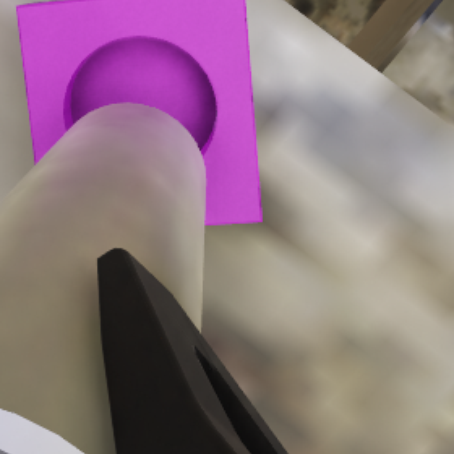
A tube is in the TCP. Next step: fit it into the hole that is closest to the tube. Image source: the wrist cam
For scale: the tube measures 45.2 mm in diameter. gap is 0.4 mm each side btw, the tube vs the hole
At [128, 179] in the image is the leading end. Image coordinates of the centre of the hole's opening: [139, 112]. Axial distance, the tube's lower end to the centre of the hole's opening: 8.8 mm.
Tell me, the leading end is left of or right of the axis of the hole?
left

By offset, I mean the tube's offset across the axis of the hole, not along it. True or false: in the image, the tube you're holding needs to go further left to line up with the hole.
False

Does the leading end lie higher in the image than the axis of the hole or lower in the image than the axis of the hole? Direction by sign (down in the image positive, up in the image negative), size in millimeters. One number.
18.2

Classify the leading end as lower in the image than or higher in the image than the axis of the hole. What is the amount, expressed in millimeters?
lower, 18.2 mm
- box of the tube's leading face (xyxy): [52, 103, 205, 252]
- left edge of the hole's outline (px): [63, 111]
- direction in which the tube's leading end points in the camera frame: [0.14, -0.16, 0.98]
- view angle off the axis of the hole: 11 deg
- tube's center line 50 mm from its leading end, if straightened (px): [107, 233]
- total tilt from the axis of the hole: 1 deg
